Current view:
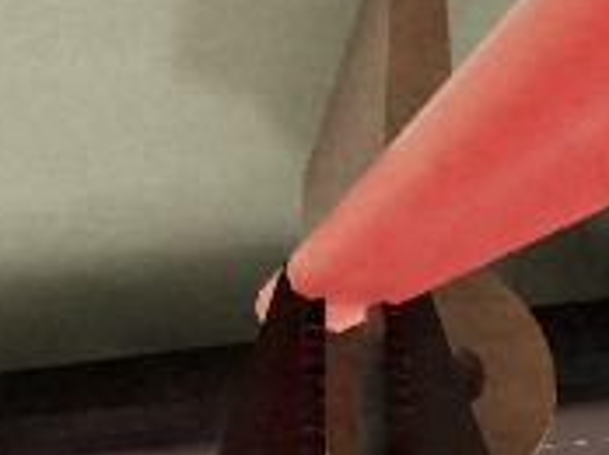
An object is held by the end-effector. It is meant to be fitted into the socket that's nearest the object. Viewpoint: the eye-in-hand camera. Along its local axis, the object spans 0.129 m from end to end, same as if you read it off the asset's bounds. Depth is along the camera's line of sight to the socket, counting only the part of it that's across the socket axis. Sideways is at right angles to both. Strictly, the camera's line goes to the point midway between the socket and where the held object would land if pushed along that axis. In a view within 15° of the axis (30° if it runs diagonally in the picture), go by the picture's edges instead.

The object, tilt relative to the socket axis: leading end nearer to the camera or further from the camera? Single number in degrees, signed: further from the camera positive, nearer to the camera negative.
21
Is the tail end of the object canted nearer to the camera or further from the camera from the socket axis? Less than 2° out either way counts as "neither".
Nearer
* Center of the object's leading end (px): (306, 308)
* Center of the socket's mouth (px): (423, 372)
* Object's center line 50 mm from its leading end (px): (394, 246)
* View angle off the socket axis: 25°
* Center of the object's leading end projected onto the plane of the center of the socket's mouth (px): (303, 317)
